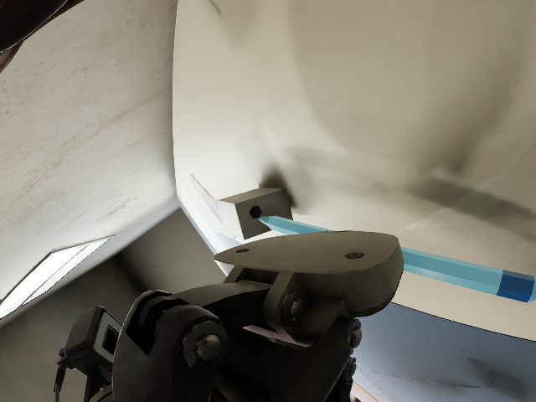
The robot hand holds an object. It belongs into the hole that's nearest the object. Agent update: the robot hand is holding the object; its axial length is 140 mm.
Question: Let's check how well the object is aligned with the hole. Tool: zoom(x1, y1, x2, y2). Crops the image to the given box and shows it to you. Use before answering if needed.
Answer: zoom(210, 160, 310, 260)
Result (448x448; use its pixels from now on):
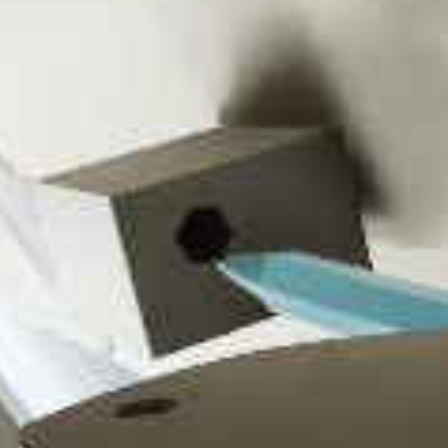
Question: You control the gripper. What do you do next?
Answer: Tilt the object's tail end 13° toward the camera, pivoting on its leading end. Shift the object 3 mm up in the image and 2 mm away from the camera. Then push it straight in.
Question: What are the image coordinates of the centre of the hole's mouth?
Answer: [204, 235]
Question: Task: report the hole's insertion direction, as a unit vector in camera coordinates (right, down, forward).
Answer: [-0.41, -0.05, 0.91]
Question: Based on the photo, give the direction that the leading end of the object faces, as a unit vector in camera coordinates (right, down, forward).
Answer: [-0.59, -0.11, 0.80]
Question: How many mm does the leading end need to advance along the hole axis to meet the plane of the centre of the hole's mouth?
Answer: 11 mm
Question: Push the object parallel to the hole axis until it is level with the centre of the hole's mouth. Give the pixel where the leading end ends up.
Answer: [187, 252]
